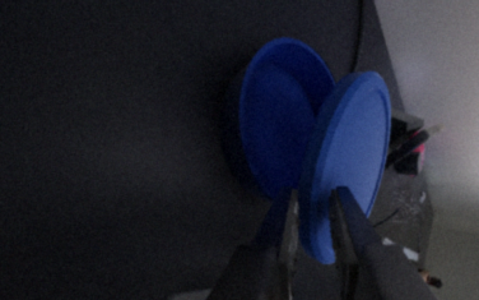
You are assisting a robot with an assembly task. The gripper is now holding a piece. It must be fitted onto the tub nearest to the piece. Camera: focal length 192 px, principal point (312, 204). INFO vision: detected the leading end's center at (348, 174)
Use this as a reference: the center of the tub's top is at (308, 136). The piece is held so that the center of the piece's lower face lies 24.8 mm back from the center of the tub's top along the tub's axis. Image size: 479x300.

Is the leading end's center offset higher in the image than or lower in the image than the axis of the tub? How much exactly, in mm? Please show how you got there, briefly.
Leading end at (348, 174), tub at (308, 136)
Gap along the axis ≈ 24.8 mm
Pushed straight on, it lands at (313, 172)
Its miss has a component of 36.4 px toward the bottom of the picture
Scale that way ≈ 1.67 px/mm
Offset = 36.4 / 1.67 = 21.8 mm
Final answer: Lower, 21.8 mm

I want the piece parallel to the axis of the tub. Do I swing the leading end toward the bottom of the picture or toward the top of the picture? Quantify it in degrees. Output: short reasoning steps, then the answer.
Leading end at (348, 174)
10 mm back along its center line: (365, 178)
If it were straight, that would be at (364, 176)
The difference has a component of 2.8 px toward the bottom of the picture
At about 1.87 px/mm, that's 2.8 / 1.87 = 1.5 mm
Its tail end leans asin(1.5 / 10) = 9° that way, so its leading end points toward the top of the picture
Final answer: Down, 9°

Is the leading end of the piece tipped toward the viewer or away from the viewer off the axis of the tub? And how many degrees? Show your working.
If it were straight, the piece would be seen about 63° from end-on
It's seen about 69° from end-on
Its tail end leans 69 - 63 = 6° away from the viewer, so its leading end points toward the viewer
Final answer: Toward, 6°

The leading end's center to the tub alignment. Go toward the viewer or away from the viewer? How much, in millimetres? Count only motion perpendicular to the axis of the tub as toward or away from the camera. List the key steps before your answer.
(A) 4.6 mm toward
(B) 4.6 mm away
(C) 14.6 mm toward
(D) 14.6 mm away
Leading end at (348, 174), tub at (308, 136)
Gap along the axis ≈ 24.8 mm
Pushed straight on, it lands at (313, 172)
Its miss has a component of 4.6 px away from the viewer
Scale that way ≈ 0.99 px/mm
Offset = 4.6 / 0.99 = 4.6 mm
Final answer: A

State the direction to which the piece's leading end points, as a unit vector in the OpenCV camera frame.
[-0.83, -0.27, 0.48]

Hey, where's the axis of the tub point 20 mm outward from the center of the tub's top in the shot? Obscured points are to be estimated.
(337, 133)
